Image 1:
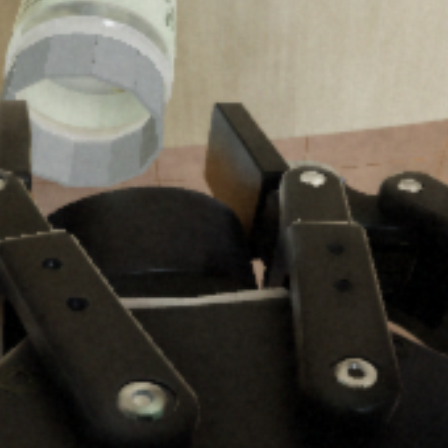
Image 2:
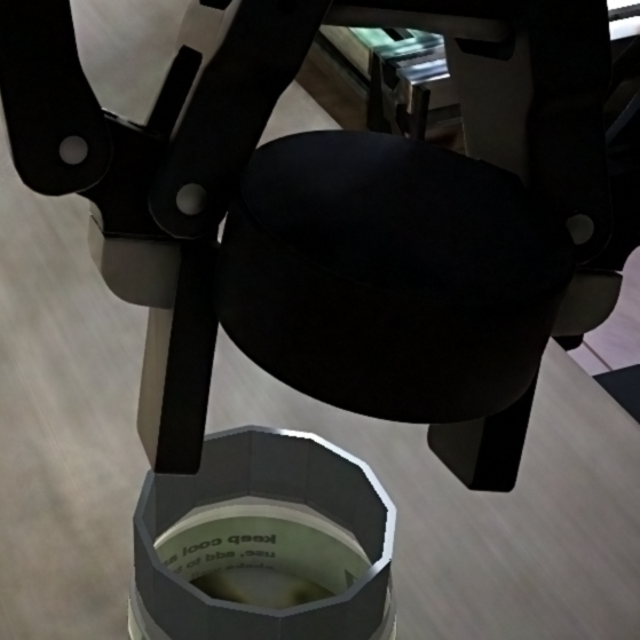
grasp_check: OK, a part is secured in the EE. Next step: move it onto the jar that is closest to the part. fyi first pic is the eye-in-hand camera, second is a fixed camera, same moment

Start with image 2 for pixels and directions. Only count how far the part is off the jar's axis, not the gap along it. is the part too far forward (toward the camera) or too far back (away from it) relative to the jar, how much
too far back, 6.7 mm
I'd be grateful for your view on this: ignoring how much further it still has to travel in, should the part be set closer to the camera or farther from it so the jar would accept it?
closer
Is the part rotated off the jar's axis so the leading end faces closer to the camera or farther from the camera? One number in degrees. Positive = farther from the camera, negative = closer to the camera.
-4
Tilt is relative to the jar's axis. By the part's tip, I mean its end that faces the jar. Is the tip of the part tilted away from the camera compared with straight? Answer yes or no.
no
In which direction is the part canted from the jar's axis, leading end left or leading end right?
left
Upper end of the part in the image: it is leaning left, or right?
right
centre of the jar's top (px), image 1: (79, 134)
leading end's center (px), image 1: (131, 256)
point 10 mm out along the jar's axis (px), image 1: (74, 164)
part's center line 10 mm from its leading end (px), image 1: (136, 295)
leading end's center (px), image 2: (370, 321)
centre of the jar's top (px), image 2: (265, 513)
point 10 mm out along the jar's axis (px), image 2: (267, 469)
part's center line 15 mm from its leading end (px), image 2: (397, 237)
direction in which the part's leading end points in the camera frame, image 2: [-0.12, 0.81, 0.58]
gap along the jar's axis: 36.4 mm
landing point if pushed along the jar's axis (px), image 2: (351, 493)
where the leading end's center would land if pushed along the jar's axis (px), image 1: (140, 134)
